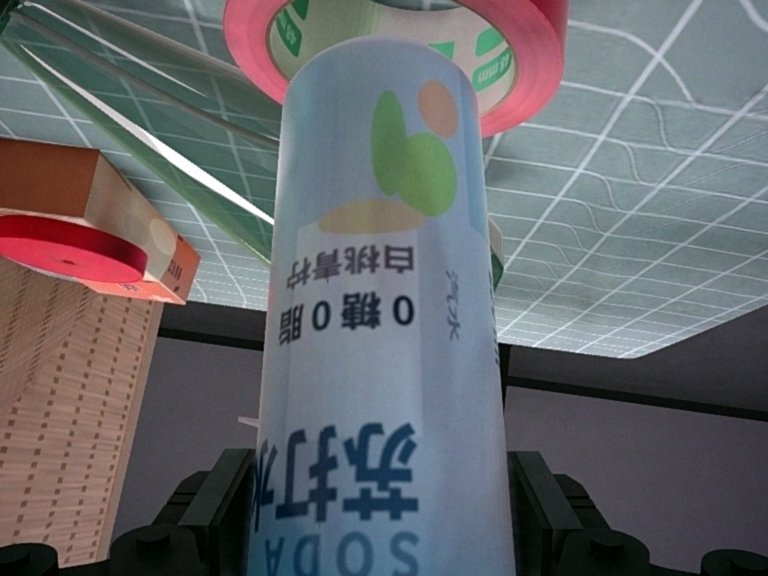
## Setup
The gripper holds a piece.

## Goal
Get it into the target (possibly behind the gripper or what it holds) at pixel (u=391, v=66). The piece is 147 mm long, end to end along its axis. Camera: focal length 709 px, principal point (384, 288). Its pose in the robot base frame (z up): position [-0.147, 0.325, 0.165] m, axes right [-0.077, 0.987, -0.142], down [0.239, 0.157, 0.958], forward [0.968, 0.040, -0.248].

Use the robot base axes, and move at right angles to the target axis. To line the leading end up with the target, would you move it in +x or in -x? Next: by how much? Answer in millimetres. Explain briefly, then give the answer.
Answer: Move right ≈ 1.7 mm, along [0.00, 1.00, 0.00]
Move away from the camera ≈ 18.6 mm, along [1.00, 0.00, 0.00]
x: 1.7 × 0.0 + 18.6 × 1.0 = 18.6 mm
=> 18.6 mm +x

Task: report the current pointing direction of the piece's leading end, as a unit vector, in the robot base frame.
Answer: [0.21, -0.13, -0.97]

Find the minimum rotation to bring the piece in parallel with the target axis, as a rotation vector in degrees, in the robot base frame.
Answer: [7, 12, 0]

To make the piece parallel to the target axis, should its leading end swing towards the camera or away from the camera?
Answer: towards

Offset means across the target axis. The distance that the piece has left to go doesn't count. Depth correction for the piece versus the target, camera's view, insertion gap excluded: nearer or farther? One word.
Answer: farther

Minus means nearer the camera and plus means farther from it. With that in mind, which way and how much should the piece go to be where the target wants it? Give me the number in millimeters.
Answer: +18.6 mm

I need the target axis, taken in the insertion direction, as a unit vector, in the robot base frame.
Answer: [0.00, 0.00, -1.00]
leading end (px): (380, 93)
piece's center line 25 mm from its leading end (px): (380, 169)
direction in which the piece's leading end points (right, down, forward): [0.00, -0.90, 0.44]
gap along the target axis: 19.9 mm
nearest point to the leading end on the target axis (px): (381, 126)
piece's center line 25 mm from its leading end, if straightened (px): (367, 178)
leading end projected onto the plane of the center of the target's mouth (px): (391, 29)
